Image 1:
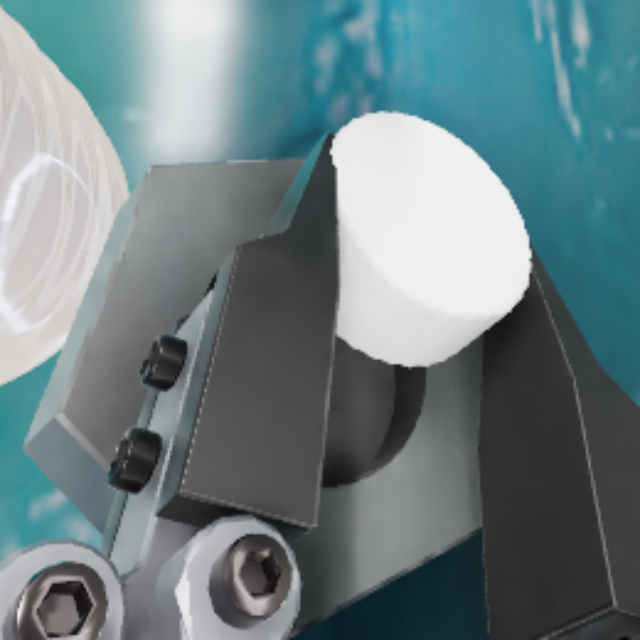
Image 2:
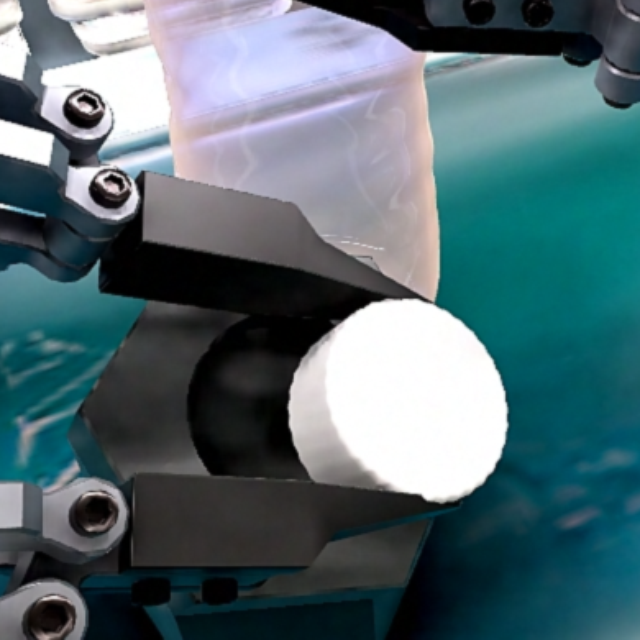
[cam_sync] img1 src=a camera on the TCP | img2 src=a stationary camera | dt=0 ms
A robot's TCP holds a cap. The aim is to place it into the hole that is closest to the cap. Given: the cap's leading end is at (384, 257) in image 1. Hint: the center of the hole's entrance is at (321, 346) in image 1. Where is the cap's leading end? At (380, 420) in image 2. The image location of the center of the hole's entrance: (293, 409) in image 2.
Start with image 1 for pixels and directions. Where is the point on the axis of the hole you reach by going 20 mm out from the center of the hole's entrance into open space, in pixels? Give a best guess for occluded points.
(394, 297)

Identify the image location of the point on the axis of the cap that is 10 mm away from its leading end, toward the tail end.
(420, 222)

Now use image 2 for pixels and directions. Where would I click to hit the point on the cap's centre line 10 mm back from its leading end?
(408, 403)

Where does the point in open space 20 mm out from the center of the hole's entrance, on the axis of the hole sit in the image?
(329, 375)

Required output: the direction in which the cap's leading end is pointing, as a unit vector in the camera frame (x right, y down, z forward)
[-0.54, 0.41, 0.73]

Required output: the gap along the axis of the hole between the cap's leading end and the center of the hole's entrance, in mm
8.4

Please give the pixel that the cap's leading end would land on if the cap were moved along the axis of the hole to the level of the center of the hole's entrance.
(363, 432)

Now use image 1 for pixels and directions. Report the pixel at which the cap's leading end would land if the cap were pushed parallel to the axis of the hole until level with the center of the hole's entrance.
(357, 277)

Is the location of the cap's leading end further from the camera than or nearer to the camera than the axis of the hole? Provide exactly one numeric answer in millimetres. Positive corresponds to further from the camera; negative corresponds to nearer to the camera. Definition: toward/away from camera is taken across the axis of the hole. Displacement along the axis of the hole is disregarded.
13.0

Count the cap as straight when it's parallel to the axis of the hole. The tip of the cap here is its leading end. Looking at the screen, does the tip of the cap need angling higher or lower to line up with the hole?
Higher

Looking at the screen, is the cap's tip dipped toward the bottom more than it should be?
Yes

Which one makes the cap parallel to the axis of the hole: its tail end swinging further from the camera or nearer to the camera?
nearer

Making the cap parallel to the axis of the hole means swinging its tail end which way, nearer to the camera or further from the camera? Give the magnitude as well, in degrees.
5 degrees nearer

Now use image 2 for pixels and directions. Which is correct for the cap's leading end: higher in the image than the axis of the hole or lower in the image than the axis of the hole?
lower

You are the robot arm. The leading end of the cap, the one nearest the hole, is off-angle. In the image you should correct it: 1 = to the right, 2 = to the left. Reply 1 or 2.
1

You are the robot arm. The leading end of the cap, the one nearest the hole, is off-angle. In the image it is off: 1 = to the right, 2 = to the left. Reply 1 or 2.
2
